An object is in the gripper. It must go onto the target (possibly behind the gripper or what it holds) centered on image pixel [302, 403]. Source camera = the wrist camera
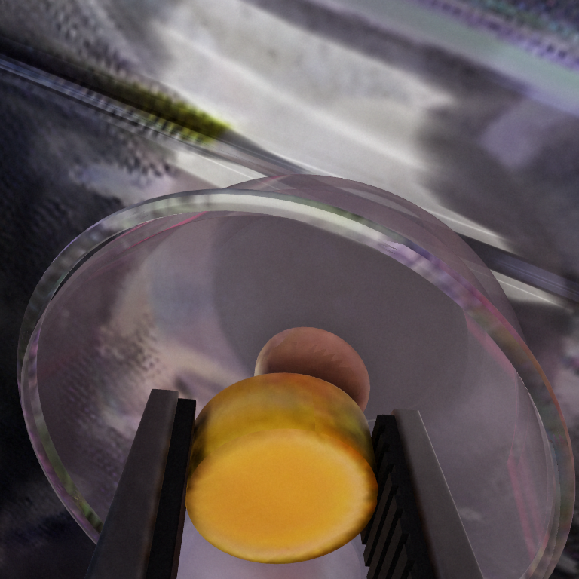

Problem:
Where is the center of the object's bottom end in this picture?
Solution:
(280, 440)

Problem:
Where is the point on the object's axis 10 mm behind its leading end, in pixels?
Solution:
(280, 481)

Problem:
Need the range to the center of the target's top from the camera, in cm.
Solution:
12.6 cm

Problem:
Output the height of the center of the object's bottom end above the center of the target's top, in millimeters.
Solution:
11.9

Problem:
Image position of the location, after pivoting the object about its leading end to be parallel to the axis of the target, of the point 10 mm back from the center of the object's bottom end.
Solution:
(261, 479)

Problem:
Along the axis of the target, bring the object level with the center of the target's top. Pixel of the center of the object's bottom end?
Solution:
(299, 401)

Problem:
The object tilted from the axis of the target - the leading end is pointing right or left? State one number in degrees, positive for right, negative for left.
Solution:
-18

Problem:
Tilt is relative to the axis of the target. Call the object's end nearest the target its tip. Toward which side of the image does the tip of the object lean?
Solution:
Left
